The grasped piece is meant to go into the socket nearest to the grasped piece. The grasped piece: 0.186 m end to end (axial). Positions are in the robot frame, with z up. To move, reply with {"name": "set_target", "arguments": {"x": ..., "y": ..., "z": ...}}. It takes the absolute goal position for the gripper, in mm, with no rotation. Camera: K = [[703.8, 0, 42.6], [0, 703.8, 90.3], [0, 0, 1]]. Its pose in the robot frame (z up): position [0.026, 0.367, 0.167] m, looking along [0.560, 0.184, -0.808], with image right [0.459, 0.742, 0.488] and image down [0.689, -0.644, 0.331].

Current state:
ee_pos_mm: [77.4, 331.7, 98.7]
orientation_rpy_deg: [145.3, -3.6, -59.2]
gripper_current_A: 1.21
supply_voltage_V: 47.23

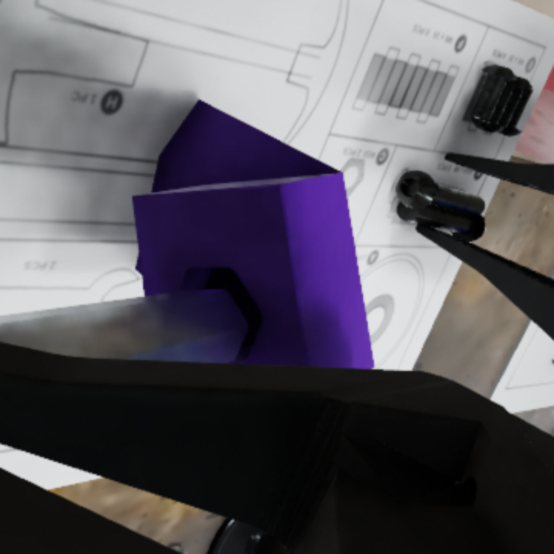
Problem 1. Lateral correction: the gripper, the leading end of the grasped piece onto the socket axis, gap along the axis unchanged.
{"name": "set_target", "arguments": {"x": 76.2, "y": 332.5, "z": 97.3}}

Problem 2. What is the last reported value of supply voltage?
47.23 V
